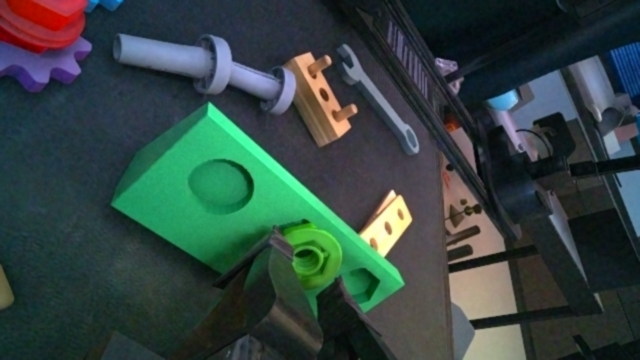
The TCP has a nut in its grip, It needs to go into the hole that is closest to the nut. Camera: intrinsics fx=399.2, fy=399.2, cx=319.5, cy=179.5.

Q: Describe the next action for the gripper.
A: Swing the nut's back end 8° further from the camera, pivoting on its leading end. Move the nut 3.3 mm to the left. Then push it straight in.
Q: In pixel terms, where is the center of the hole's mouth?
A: [294, 244]
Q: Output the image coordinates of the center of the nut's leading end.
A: [302, 246]
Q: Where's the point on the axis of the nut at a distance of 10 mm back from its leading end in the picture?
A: [304, 258]
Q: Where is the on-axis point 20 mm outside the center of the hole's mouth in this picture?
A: [300, 273]
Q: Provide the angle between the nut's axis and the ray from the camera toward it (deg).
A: 34°
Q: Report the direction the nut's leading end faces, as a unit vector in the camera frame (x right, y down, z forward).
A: [-0.17, -0.40, 0.90]
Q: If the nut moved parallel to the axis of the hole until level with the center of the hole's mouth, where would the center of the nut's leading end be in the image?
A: [301, 243]
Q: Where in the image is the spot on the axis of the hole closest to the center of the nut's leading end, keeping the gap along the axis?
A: [295, 247]
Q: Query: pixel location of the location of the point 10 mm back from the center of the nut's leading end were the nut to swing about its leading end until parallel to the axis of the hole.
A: [305, 260]
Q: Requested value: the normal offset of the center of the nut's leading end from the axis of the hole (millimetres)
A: 3.3 mm
